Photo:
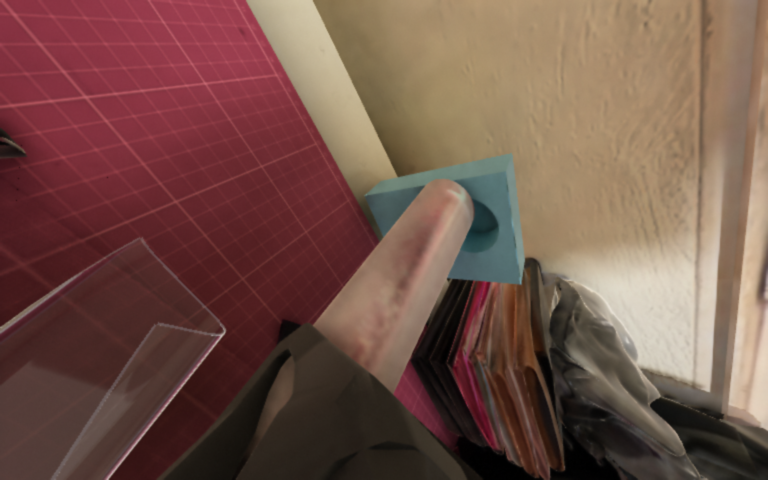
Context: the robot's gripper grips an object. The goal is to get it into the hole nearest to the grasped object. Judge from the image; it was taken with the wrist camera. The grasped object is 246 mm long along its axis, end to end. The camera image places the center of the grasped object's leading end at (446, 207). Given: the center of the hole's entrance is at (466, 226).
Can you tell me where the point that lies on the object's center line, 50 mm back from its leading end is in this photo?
(418, 252)
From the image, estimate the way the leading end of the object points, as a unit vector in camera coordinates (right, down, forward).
[0.49, -0.60, 0.63]
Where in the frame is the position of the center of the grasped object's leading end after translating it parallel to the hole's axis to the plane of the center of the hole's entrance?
(447, 206)
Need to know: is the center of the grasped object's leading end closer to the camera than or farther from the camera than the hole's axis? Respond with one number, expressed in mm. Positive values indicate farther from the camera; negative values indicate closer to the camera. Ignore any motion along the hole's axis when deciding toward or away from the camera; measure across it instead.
-9
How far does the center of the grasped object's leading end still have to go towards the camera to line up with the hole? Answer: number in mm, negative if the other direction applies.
-9
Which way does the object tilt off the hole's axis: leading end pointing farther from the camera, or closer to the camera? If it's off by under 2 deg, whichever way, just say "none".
none
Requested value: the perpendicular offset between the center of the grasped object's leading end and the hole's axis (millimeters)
21 mm
